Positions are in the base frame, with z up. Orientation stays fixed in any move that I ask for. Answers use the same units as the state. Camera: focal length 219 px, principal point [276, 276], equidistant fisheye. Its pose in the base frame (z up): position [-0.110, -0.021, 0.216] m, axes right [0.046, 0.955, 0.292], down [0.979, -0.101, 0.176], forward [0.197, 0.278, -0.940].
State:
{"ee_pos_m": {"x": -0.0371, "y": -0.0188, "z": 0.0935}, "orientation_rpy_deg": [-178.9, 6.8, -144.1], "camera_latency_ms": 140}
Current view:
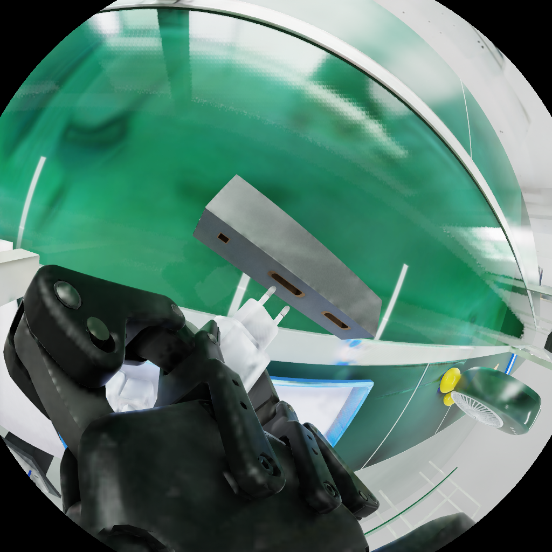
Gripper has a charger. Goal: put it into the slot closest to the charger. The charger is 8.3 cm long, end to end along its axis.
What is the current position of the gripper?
{"x": -0.0371, "y": -0.0188, "z": 0.0935}
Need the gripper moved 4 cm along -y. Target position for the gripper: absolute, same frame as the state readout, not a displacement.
{"x": -0.0371, "y": -0.0588, "z": 0.0935}
